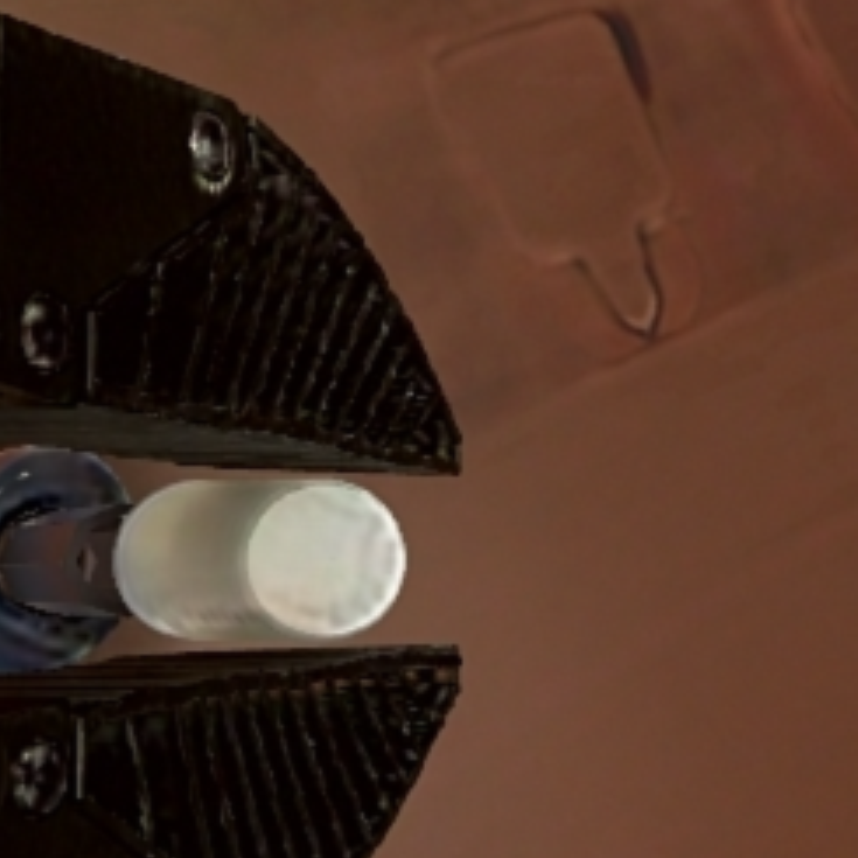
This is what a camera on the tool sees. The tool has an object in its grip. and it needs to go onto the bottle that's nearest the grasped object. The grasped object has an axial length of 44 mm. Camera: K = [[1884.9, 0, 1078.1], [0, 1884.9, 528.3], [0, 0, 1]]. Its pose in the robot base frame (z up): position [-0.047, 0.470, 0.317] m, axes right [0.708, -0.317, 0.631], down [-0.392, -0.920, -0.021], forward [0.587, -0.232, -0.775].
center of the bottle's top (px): (127, 560)
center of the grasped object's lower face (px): (200, 559)
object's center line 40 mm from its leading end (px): (314, 560)
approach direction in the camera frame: [-0.63, 0.02, 0.78]
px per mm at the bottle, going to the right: 9.7
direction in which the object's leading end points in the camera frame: [-0.63, 0.01, 0.78]
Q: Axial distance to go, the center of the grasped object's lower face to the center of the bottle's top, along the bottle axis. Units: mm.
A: Hard to tell from nearly end-on: probably 9 to 34 mm. A look from the side would help.
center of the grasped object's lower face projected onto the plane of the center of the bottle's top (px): (168, 560)
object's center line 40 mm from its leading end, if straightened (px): (316, 556)
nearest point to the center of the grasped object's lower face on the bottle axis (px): (157, 559)
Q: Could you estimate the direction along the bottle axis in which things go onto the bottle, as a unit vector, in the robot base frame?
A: [0.00, 0.00, -1.00]
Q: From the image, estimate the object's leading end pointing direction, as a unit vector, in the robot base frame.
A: [0.01, 0.01, -1.00]
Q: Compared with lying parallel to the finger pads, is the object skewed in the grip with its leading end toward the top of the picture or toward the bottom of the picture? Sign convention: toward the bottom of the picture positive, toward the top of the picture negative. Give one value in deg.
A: 0
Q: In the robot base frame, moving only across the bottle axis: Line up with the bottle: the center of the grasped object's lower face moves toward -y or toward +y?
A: +y
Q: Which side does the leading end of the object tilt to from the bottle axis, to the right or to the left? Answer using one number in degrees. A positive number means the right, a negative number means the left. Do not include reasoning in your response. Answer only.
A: 0
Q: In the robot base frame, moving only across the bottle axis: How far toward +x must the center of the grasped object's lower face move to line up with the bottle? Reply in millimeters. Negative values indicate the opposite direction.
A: -3.9
